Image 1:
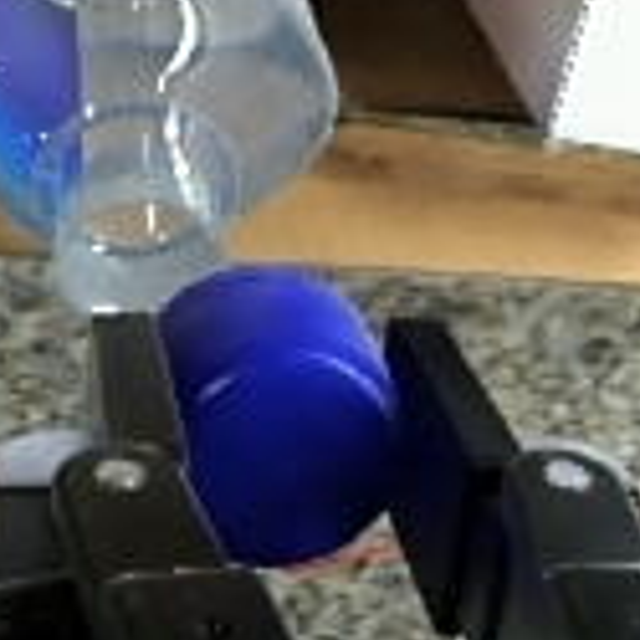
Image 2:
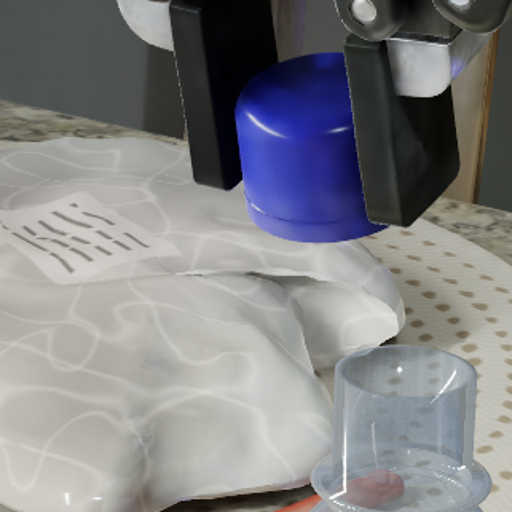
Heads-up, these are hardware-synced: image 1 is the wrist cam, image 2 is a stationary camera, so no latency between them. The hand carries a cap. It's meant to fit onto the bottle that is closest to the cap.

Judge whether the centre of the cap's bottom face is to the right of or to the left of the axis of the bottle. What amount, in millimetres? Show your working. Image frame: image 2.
Leading end at (334, 198), bottle at (406, 372)
Gap along the axis ≈ 32.1 mm
Pushed straight on, it lands at (328, 369)
Its miss has a component of 77.9 px to the left
Scale that way ≈ 5.66 px/mm
Offset = 77.9 / 5.66 = 13.8 mm
Final answer: left, 13.8 mm

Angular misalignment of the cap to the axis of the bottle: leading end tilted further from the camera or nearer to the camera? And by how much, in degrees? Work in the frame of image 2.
further, 10°

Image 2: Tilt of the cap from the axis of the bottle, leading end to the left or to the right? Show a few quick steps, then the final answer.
Leading end at (334, 198)
20 mm back along its center line: (321, 97)
If it were straight, that would be at (337, 89)
The difference has a component of 16.0 px to the left
At about 5.84 px/mm, that's 16.0 / 5.84 = 2.7 mm
Its back end leans asin(2.7 / 20) = 8° that way, so its leading end points to the right
Final answer: right
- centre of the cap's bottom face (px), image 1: (253, 377)
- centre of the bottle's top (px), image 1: (142, 268)
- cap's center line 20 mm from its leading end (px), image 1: (281, 459)
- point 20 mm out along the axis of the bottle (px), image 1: (149, 355)
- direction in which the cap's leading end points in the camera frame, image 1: [-0.01, -0.53, 0.85]
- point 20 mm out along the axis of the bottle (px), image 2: (410, 266)
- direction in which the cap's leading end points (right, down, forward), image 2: [0.10, 0.84, 0.53]
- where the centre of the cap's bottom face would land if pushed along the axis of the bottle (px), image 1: (229, 231)

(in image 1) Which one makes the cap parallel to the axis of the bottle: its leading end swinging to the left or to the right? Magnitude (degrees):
right, 4°

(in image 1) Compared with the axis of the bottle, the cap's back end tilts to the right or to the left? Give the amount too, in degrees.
right, 4°

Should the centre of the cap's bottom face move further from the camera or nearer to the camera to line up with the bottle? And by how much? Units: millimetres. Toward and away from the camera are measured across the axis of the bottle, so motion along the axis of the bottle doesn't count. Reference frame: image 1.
further, 4.6 mm

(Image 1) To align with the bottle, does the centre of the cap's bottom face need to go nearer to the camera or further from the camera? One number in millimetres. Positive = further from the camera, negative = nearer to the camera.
4.6

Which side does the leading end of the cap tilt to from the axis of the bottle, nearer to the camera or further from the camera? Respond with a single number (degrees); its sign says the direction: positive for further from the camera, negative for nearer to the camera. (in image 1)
12

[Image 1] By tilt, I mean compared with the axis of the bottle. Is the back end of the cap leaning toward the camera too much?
Yes
